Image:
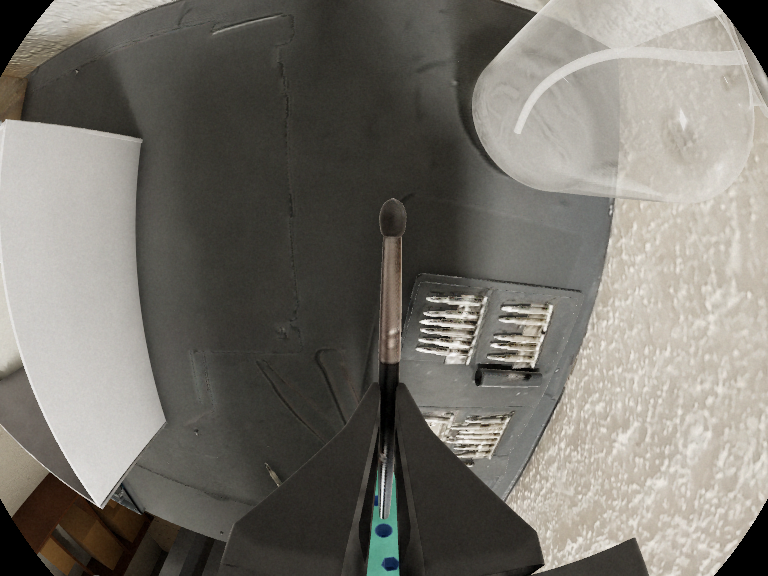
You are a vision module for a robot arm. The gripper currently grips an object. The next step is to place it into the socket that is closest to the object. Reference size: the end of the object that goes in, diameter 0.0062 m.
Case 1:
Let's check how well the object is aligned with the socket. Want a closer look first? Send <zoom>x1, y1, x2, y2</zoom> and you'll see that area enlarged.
<zoom>330, 470, 430, 570</zoom>
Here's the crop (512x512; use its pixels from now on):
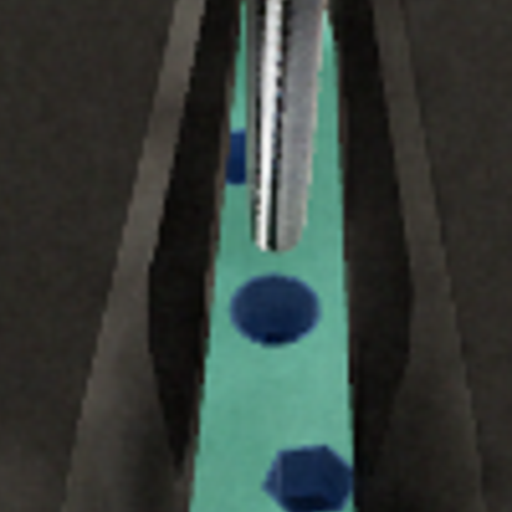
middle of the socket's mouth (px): [274, 309]
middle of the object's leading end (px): [275, 242]
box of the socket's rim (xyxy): [233, 276, 316, 343]
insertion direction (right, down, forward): [-0.01, 0.96, 0.27]
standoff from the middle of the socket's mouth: 20.4 mm
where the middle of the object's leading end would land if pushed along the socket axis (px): [273, 327]
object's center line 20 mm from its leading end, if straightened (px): [278, 139]

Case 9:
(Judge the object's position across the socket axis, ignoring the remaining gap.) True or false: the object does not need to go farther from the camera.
False

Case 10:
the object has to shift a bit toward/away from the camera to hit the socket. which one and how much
away, 2.5 mm

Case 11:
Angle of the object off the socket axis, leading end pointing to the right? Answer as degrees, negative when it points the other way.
0
